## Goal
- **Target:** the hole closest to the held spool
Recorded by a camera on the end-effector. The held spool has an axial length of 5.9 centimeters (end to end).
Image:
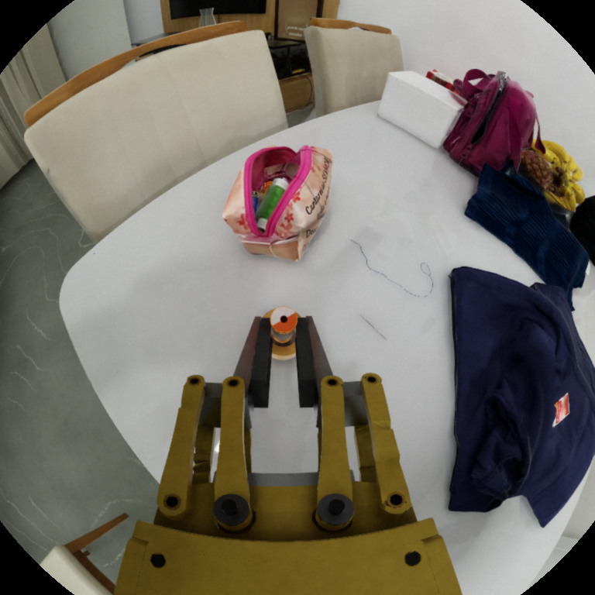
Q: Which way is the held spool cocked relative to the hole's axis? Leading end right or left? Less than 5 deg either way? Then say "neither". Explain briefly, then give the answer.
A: Leading end at (282, 332)
50 mm back along its center line: (283, 321)
If it were straight, that would be at (284, 312)
The difference has a component of 0.0 px left
At about 1.48 px/mm, that's 0.0 / 1.48 = 0.0 mm
Its top leans asin(0.0 / 50) = 0° that way
Final answer: neither
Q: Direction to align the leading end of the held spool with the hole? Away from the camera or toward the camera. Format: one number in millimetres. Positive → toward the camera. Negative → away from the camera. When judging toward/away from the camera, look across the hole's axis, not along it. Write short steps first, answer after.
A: Leading end at (282, 332), hole at (282, 331)
Gap along the axis ≈ 4.4 mm
Pushed straight in, it lands at (282, 333)
Its miss has a component of 3.0 px toward the camera
Scale that way ≈ 1.09 px/mm
Offset = 3.0 / 1.09 = 2.8 mm
Final answer: -2.8
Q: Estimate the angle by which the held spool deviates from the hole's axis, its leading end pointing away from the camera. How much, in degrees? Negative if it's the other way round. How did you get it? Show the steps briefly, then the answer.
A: Leading end at (282, 332)
50 mm back along its center line: (283, 321)
If it were straight, that would be at (284, 312)
The difference has a component of 8.9 px toward the camera
At about 1.4 px/mm, that's 8.9 / 1.4 = 6.4 mm
Its top leans asin(6.4 / 50) = 7° that way, so its leading end points away from the camera
Final answer: 7
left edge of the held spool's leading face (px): (272, 331)
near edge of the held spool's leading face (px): (281, 342)
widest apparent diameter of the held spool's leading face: 20 px
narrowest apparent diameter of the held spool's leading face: 20 px
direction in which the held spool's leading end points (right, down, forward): [-0.07, 0.28, 0.96]
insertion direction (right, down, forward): [-0.08, 0.40, 0.91]
